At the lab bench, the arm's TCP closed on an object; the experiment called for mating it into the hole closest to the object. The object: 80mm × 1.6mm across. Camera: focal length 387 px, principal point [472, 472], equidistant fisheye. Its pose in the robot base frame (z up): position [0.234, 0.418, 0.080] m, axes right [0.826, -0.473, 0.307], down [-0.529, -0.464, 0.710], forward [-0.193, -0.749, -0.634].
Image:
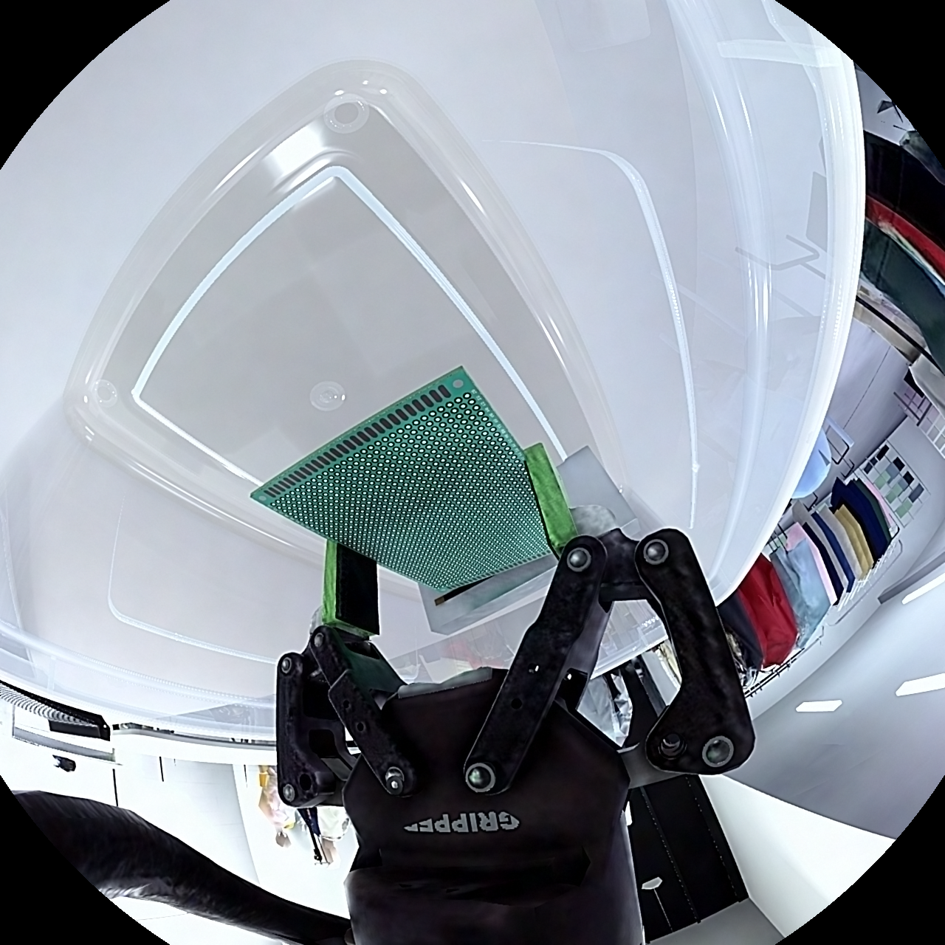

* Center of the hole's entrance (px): [505, 565]
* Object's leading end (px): [508, 568]
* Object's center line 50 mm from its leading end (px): [460, 534]
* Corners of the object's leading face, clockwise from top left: [441, 590], [582, 538], [583, 540], [441, 593]
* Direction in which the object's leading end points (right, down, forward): [0.46, 0.47, 0.75]
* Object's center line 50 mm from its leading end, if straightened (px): [458, 535]
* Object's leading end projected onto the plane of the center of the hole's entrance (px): [516, 573]

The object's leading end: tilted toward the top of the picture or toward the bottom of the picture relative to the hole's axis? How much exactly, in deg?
0°

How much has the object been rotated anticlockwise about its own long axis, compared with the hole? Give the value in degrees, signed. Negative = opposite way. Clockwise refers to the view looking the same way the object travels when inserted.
-9

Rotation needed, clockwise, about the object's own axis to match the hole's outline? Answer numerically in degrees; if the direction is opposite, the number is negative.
-9

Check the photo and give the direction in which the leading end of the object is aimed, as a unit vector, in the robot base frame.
[-0.02, -1.00, 0.00]

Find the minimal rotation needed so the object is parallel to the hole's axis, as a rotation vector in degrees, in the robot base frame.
[0, 0, 1]

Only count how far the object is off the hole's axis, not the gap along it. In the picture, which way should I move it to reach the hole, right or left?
left

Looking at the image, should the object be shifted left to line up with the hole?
Yes

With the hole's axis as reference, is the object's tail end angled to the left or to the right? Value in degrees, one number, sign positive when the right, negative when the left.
1

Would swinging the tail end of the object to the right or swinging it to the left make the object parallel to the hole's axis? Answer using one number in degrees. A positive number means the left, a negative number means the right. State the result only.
1

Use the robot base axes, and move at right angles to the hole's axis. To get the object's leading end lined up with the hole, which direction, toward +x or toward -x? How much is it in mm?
-x, 3.5 mm

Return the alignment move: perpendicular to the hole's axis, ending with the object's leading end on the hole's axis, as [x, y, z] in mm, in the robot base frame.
[-3.5, 0.0, -7.0]

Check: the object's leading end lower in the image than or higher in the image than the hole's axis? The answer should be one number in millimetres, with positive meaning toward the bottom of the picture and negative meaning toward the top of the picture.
5.3

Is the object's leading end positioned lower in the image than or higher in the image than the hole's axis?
Lower
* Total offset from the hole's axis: 7.8 mm
